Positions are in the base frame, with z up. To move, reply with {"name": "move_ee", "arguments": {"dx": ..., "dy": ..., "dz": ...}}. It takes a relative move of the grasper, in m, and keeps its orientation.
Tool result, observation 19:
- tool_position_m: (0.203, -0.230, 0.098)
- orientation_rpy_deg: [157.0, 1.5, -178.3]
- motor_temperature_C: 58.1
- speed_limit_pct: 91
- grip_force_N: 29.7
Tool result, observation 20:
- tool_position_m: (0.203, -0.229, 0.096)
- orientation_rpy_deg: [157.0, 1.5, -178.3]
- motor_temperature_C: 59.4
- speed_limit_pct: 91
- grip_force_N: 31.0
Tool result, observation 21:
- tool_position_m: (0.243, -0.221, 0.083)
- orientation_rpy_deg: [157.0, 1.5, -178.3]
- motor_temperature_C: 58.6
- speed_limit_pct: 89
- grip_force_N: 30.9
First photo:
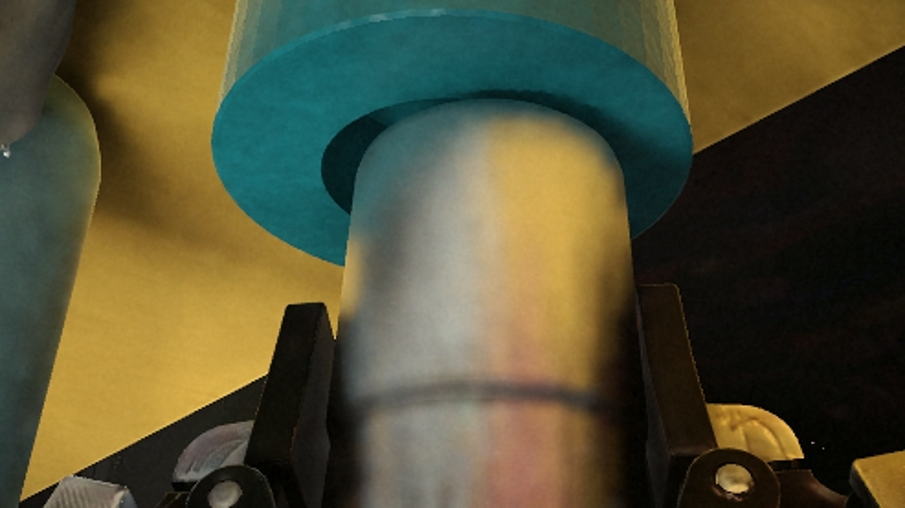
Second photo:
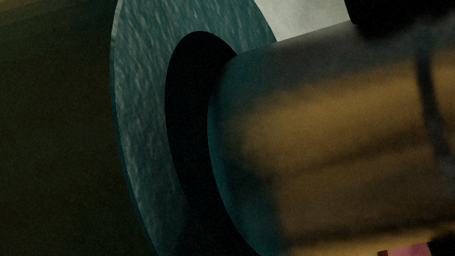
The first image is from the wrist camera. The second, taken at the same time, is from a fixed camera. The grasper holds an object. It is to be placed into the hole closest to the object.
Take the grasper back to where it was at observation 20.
{"name": "move_ee", "arguments": {"dx": -0.040, "dy": -0.008, "dz": 0.013}}
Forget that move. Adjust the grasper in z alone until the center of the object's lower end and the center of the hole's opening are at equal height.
{"name": "move_ee", "arguments": {"dx": 0.000, "dy": 0.000, "dz": -0.002}}
